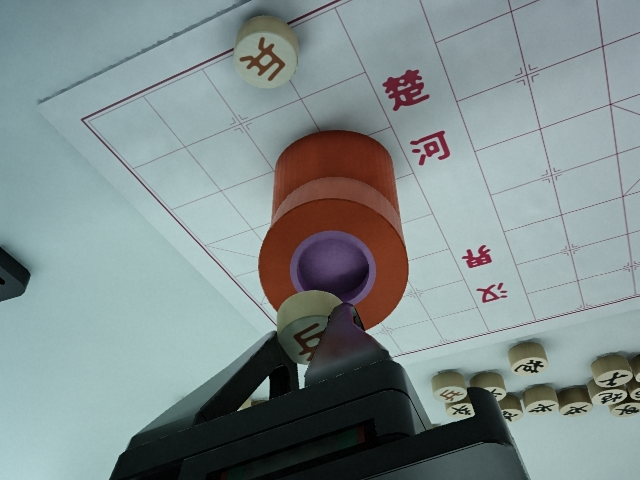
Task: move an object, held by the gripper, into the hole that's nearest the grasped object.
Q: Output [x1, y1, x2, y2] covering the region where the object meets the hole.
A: [210, 180, 410, 380]
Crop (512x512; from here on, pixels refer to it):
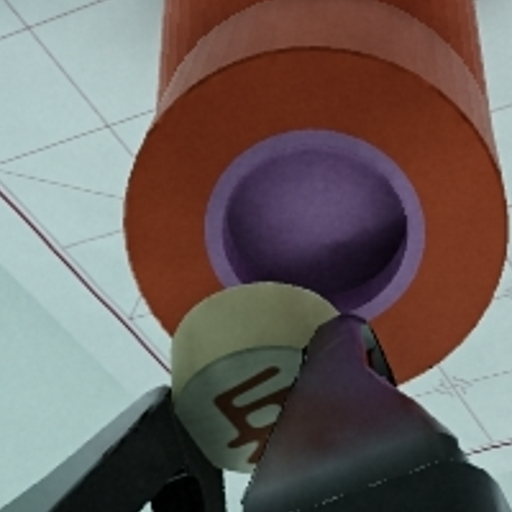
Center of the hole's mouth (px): [314, 233]
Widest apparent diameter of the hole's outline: 186 px
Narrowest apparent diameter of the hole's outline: 170 px
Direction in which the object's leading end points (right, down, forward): [-0.09, -0.61, 0.79]
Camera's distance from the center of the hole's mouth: 22.3 cm
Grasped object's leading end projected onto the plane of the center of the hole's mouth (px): [271, 280]
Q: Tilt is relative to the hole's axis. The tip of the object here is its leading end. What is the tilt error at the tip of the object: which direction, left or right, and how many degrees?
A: Left, 11°
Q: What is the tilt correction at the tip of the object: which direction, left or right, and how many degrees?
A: Right, 11°
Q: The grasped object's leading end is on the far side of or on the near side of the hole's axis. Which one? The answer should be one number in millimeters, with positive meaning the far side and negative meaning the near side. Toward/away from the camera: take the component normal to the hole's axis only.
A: 9
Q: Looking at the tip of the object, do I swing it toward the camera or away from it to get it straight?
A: Away
